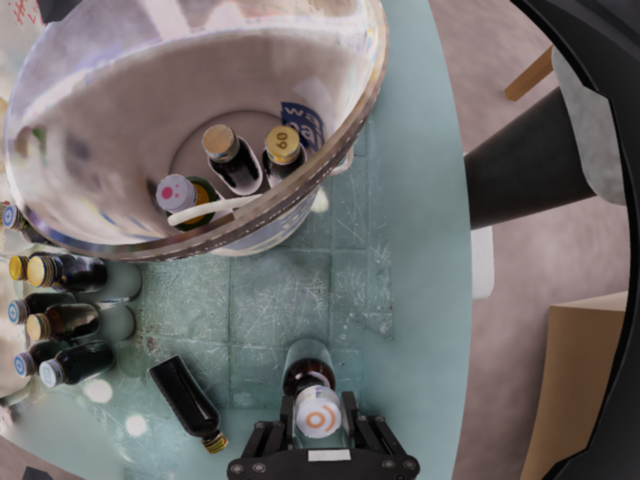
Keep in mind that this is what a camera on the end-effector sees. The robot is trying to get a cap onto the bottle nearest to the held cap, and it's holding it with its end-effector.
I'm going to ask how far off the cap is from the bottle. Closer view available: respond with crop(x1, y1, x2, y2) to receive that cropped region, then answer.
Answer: crop(260, 350, 360, 450)
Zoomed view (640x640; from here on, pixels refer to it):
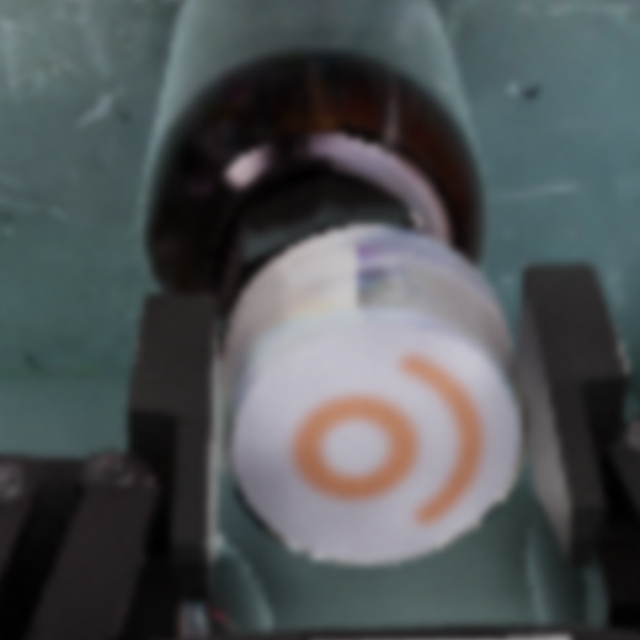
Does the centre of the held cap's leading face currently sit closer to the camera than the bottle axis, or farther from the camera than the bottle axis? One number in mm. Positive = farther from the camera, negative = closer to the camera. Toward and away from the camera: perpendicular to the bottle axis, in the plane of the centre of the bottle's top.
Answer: -1.9
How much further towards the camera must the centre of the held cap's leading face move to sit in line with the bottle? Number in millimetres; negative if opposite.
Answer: -1.9
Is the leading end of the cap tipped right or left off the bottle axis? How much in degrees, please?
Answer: 0°
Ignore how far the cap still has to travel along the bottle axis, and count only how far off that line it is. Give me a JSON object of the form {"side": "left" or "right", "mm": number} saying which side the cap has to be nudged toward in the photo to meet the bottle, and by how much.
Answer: {"side": "left", "mm": 2.7}
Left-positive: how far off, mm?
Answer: -2.7 mm
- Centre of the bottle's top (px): (336, 330)
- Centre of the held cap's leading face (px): (364, 358)
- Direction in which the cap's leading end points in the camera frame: [-0.06, 0.11, 0.99]
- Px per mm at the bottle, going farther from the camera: 7.8
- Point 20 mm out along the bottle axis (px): (343, 406)
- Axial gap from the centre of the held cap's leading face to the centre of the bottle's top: 12.6 mm
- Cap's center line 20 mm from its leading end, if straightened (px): (374, 441)
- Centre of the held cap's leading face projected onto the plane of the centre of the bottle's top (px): (358, 313)
